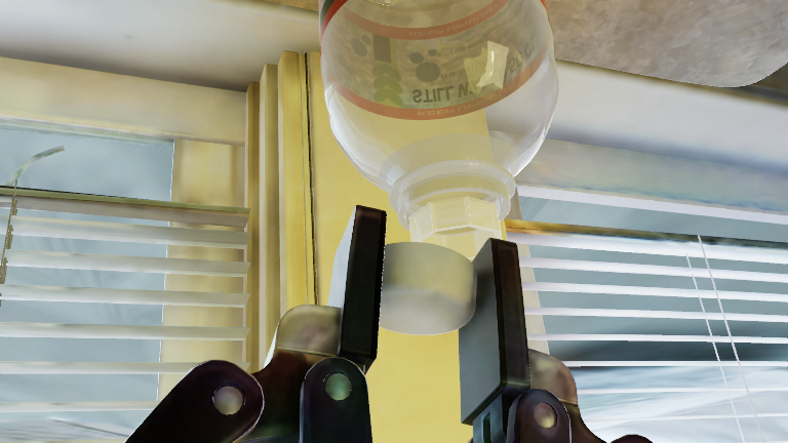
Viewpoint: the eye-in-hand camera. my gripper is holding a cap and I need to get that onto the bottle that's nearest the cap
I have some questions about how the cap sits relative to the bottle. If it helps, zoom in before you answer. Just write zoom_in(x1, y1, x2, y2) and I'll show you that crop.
zoom_in(200, 70, 540, 410)
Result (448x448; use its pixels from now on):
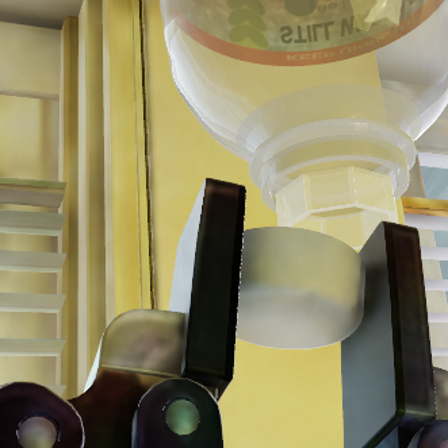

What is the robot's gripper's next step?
Swing the cap's rear end 8° right and 8° farther from the camera, pivoting on its leading end. Move the cap 10.3 mm right and 1.7 mm farther from the camera. Then guide it straight on.
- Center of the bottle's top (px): [339, 230]
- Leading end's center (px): [286, 265]
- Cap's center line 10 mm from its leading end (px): [282, 316]
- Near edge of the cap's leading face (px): [281, 225]
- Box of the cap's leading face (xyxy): [208, 225, 365, 300]
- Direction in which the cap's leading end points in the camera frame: [0.09, -0.84, 0.54]
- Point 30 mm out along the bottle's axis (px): [359, 391]
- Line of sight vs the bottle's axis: 67°
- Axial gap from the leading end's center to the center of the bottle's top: 6.6 mm
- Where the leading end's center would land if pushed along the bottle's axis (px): [283, 232]
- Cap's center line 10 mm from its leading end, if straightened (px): [291, 318]
